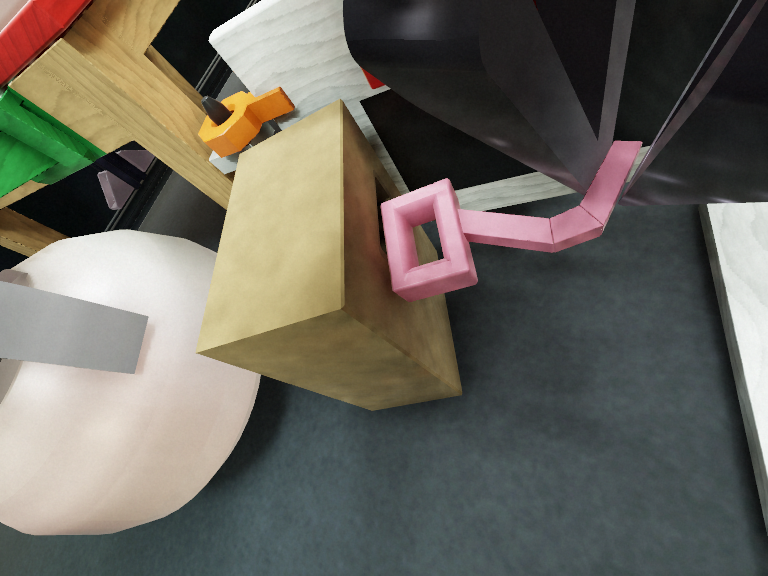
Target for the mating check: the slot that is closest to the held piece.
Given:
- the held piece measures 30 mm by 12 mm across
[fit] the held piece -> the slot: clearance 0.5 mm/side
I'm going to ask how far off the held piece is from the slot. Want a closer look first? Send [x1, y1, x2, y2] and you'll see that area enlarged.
[250, 70, 650, 470]
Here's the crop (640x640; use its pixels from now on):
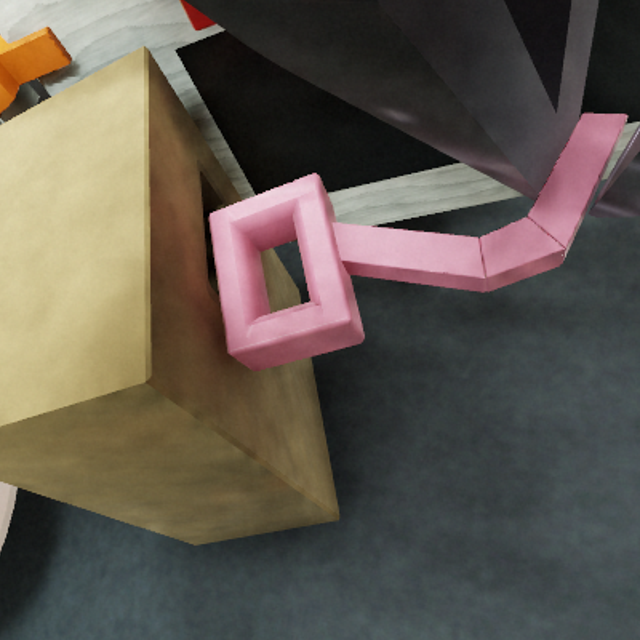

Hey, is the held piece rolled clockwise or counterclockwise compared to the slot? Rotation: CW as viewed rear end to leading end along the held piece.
counterclockwise

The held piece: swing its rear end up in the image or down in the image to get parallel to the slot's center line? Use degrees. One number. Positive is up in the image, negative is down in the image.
+1

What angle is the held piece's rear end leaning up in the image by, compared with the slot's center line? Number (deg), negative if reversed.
-1

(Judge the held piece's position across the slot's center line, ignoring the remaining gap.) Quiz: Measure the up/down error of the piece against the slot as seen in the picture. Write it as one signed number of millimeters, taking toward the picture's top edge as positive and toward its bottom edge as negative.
-10.2 mm

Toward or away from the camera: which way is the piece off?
Toward the camera

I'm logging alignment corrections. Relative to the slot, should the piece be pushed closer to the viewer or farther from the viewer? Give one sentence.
It should be pushed farther from the viewer.

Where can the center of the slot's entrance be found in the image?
(218, 241)

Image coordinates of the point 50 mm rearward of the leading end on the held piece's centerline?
(515, 198)

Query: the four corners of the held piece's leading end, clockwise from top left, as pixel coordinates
(205, 211), (230, 240), (251, 374), (226, 356)

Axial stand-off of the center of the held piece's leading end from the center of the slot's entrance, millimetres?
1.7 mm

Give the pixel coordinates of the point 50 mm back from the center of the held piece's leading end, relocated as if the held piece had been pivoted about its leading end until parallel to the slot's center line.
(513, 193)

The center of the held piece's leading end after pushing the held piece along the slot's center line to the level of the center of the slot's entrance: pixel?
(220, 295)
